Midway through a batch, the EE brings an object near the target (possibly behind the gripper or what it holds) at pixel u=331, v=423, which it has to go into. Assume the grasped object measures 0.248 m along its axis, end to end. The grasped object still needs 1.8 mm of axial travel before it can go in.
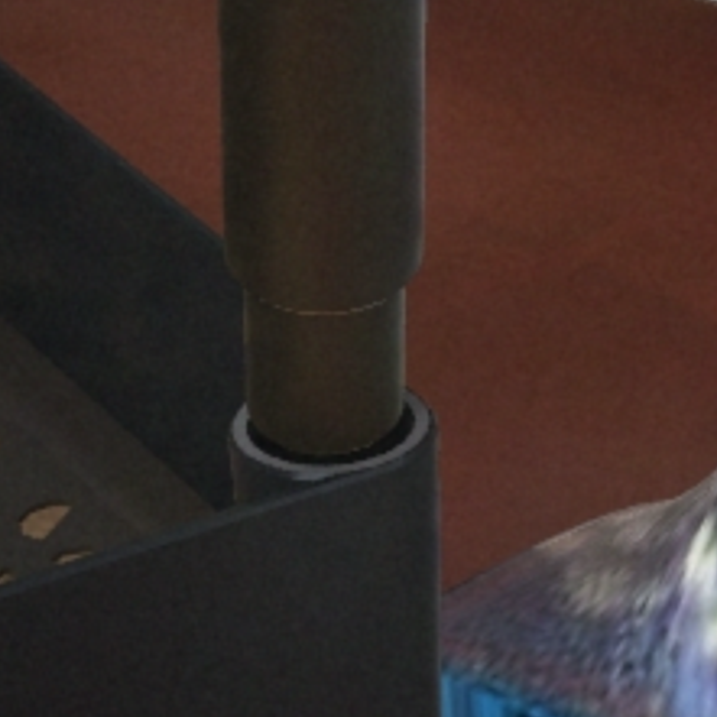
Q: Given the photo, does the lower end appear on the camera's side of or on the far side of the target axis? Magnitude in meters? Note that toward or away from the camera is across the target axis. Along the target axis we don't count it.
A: 0.0002 m to the camera's side
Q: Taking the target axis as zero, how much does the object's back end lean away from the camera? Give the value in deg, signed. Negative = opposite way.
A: -11
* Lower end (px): x=324, y=407
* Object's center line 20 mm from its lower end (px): x=323, y=226
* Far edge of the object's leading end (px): x=322, y=357
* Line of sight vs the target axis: 61°
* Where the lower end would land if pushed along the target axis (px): x=326, y=425
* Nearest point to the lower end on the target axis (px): x=329, y=405
